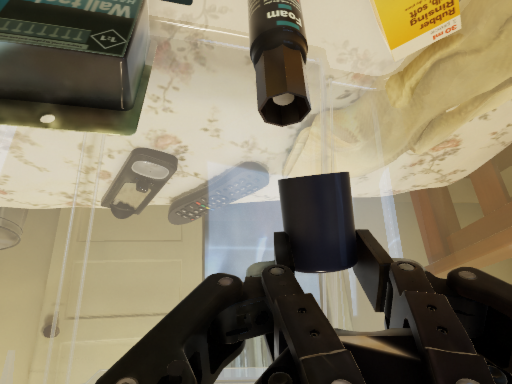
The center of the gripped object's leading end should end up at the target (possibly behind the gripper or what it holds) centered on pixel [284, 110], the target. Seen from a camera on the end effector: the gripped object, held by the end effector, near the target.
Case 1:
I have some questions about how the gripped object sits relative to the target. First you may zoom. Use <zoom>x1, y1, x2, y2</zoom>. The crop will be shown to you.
<zoom>120, 30, 430, 340</zoom>
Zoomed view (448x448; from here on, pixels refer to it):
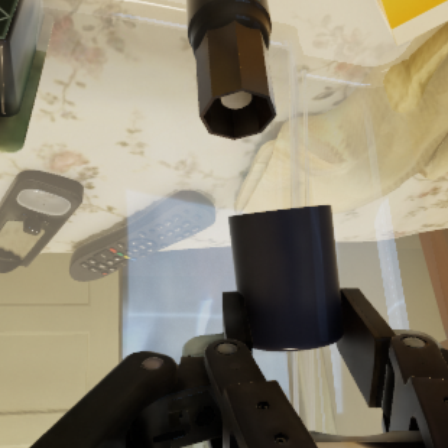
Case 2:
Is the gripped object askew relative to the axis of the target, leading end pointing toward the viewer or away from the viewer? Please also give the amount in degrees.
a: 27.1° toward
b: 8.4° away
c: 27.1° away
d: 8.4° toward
a
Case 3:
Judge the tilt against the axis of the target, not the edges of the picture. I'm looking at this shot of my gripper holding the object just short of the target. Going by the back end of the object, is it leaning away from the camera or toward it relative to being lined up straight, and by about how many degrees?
Away from the camera, 27.1°
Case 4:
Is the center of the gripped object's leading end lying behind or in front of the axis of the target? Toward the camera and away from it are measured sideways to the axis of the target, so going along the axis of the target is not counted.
Behind
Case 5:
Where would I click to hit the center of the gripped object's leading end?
(278, 210)
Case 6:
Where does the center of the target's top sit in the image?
(238, 115)
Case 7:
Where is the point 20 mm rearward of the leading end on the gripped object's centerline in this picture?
(285, 269)
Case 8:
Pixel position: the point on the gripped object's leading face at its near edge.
(279, 209)
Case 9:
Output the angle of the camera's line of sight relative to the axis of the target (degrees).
50.4°
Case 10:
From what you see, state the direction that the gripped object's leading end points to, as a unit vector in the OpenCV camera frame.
[-0.11, -0.99, -0.01]
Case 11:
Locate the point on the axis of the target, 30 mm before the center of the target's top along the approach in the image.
(245, 184)
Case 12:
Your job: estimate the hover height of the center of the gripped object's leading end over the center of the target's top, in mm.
40.5 mm
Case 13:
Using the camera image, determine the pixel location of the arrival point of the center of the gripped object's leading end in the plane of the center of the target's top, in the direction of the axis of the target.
(265, 116)
